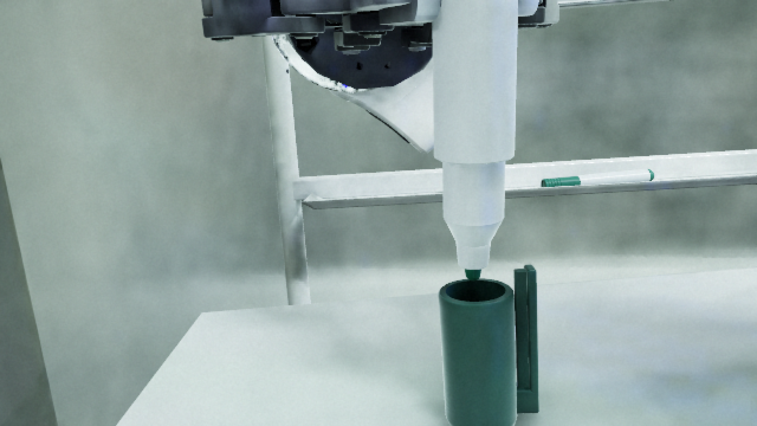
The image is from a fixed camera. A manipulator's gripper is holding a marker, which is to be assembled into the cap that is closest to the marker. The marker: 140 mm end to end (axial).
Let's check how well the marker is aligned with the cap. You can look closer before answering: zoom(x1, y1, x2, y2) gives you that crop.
zoom(360, 130, 560, 330)
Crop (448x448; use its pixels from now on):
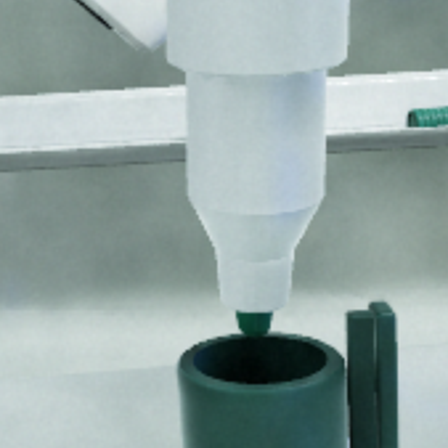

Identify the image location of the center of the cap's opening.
(259, 360)

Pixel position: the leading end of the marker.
(254, 335)

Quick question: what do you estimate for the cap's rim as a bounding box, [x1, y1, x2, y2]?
[193, 337, 328, 385]

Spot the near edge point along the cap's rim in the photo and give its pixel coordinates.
(260, 385)

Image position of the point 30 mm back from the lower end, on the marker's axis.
(255, 57)

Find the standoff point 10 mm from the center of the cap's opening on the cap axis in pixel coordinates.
(256, 268)

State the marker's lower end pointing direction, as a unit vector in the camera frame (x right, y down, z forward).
[0.05, 0.95, 0.30]

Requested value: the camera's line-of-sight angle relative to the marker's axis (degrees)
65°

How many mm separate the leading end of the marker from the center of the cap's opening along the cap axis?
2 mm

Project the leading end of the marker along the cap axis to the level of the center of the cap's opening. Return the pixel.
(254, 353)

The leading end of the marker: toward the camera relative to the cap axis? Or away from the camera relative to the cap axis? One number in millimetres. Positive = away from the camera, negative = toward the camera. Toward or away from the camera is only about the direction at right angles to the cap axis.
2

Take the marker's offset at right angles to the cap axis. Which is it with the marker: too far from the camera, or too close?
Too far from the camera, 2 mm.

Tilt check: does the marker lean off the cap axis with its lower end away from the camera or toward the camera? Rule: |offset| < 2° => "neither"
Away

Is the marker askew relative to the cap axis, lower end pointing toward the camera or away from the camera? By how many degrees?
Away, 5°

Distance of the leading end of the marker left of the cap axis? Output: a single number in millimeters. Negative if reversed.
0

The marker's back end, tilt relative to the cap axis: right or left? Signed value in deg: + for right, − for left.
2

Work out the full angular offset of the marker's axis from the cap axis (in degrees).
5°
